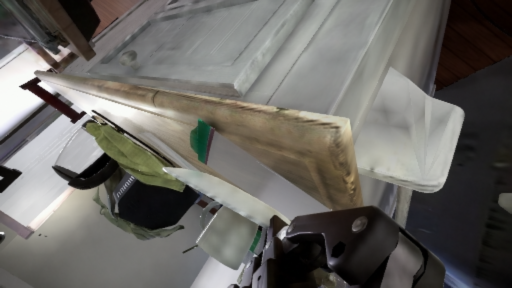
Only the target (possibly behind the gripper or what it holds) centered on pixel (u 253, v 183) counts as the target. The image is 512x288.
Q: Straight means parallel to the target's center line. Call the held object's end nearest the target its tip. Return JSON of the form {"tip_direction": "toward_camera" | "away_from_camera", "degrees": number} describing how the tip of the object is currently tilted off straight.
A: {"tip_direction": "toward_camera", "degrees": 4}
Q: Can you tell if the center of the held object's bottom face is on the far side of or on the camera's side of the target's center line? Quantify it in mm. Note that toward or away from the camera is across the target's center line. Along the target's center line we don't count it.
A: Can't tell exactly from this view: somewhere between 25.0 mm to the camera's side and 0.0 mm. I'd look again from closer, or from another side.
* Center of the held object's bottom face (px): x=245, y=196
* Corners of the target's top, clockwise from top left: x=185, y=110, x=368, y=236, x=287, y=219, x=191, y=155
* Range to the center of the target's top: 25.6 cm
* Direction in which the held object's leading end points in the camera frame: [0.47, -0.84, 0.28]
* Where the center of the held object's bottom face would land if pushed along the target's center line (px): x=254, y=181
